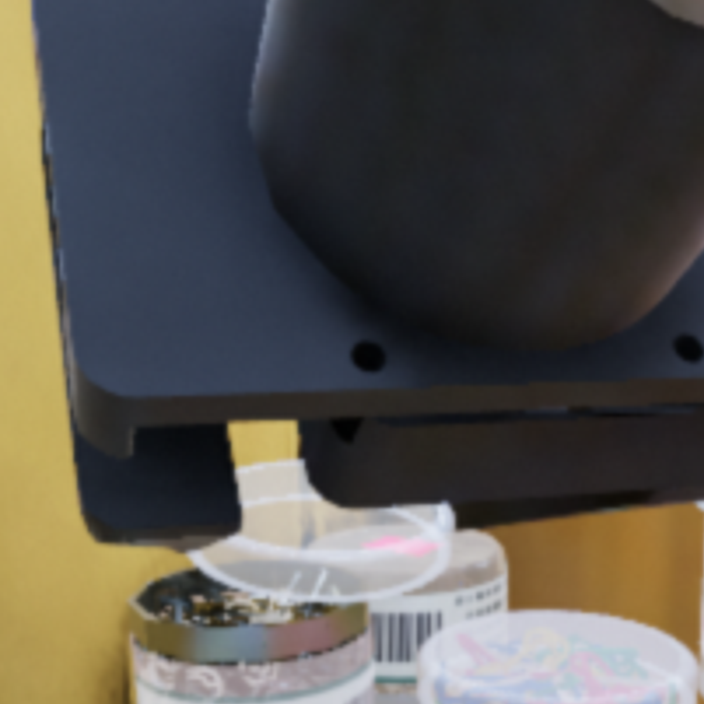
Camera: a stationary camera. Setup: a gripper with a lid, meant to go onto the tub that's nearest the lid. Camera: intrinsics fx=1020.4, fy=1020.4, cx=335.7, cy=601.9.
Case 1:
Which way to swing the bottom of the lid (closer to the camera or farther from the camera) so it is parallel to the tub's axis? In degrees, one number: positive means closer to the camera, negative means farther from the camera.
10
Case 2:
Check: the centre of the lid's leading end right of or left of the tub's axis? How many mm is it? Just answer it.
Right, 14.8 mm
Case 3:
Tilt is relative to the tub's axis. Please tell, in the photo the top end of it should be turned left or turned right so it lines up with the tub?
left
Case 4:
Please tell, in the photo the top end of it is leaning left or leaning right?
right
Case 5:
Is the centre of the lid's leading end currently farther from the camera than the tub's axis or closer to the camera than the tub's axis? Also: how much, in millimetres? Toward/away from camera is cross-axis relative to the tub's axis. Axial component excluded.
Hard to tell from this view: probably between 0.0 mm and 11.0 mm farther. A closer look or another angle would help.
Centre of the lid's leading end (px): (318, 542)
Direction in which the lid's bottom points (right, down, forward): [-0.04, 0.89, 0.45]
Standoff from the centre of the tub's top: 7.7 mm
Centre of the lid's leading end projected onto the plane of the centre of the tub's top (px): (320, 577)
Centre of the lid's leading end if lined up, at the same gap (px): (247, 553)
